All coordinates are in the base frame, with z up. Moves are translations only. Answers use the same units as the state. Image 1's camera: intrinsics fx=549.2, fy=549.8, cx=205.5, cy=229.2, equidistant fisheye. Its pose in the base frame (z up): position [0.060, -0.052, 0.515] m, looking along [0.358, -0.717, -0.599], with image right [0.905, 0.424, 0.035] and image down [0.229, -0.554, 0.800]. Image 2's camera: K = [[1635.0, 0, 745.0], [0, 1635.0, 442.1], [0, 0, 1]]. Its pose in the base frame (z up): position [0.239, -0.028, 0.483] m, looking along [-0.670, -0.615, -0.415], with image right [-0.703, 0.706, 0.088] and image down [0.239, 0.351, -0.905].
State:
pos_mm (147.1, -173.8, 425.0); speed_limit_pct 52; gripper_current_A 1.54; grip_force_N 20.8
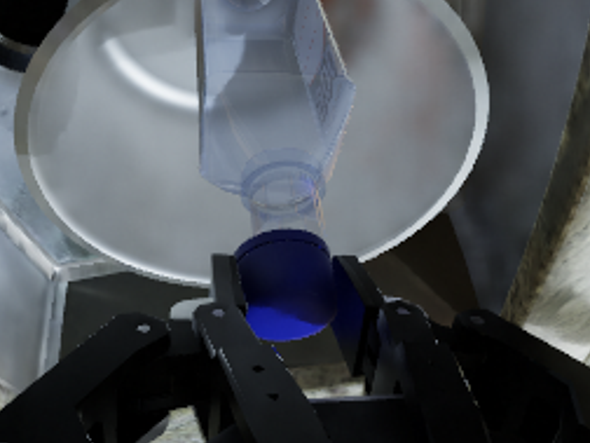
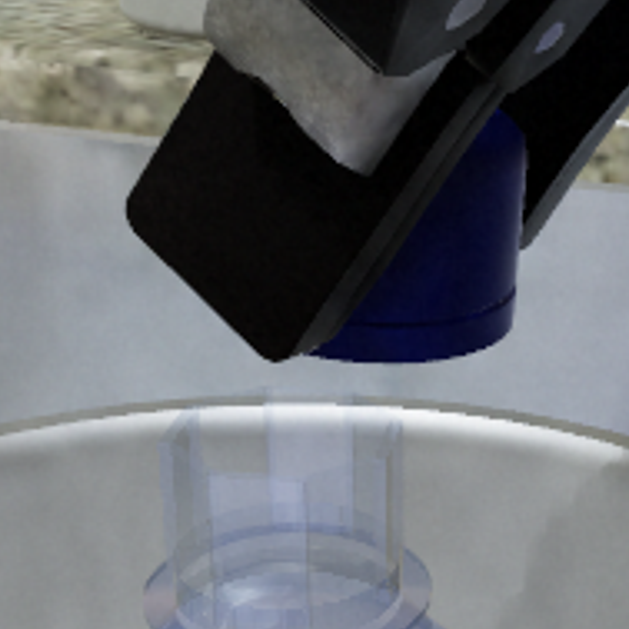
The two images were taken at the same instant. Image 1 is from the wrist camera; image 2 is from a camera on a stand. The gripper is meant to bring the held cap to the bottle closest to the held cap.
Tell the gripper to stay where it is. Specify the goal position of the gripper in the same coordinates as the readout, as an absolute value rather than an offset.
(147.1, -173.8, 425.0)
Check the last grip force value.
20.8 N
